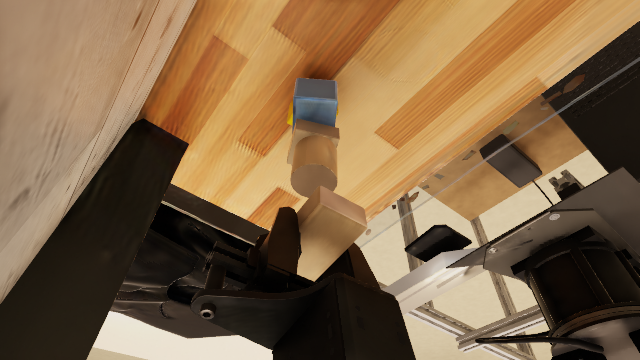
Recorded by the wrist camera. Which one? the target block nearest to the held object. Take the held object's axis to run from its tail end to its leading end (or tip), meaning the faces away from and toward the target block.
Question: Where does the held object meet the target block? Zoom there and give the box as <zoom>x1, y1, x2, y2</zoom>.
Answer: <zoom>250, 90, 440, 280</zoom>
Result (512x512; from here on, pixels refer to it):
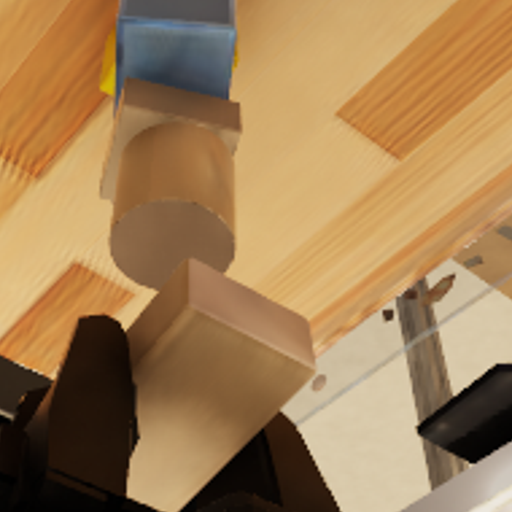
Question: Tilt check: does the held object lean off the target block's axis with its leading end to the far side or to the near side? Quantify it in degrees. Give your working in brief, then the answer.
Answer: If it were straight, the held object would be seen about 51° from end-on
It's seen about 44° from end-on
Its tail end leans 51 - 44 = 7° to the near side, so its leading end points to the far side
Final answer: Far side, 7 degrees
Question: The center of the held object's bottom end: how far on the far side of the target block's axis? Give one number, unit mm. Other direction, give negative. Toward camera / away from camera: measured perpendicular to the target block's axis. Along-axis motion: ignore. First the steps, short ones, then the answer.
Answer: Leading end at (163, 384), target block at (172, 248)
Gap along the axis ≈ 36.5 mm
Pushed straight on, it lands at (170, 260)
Its miss has a component of 11.9 px to the far side
Scale that way ≈ 3.17 px/mm
Offset = 11.9 / 3.17 = 3.8 mm
Final answer: +3.8
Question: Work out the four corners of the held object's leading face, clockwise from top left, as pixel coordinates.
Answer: (187, 251), (312, 317), (144, 493), (29, 444)
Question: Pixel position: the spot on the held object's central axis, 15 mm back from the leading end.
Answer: (162, 439)
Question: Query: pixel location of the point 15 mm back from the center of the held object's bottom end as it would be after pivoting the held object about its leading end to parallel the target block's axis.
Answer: (160, 445)
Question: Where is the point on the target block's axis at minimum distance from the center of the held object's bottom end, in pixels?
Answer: (165, 372)
